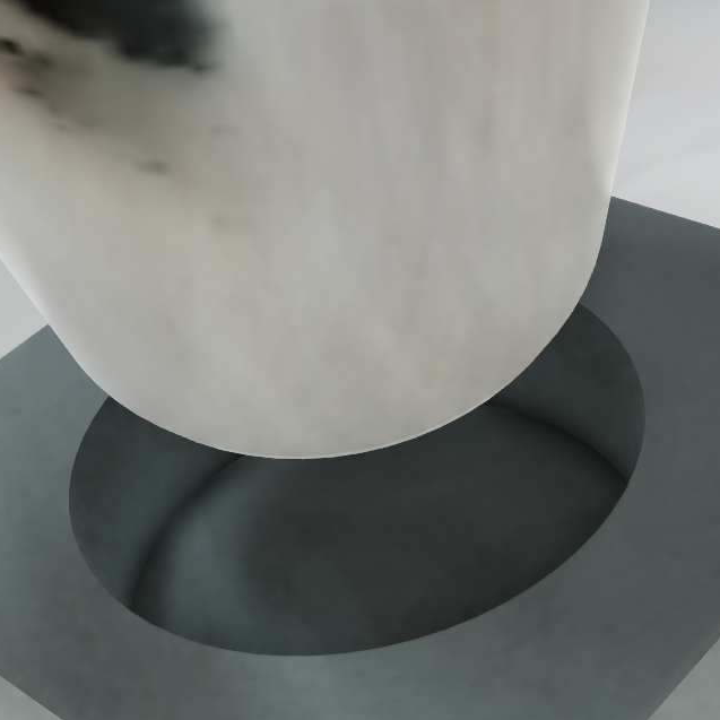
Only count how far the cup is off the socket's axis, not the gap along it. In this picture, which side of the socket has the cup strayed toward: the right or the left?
It has strayed toward the right.

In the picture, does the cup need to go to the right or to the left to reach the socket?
It needs to go to the left.

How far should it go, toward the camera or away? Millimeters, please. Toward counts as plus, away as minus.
+10.9 mm

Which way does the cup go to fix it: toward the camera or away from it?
Toward the camera, 10.9 mm.

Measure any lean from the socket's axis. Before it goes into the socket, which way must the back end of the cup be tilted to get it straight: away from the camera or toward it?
The back end must be tilted 17° away from the camera.
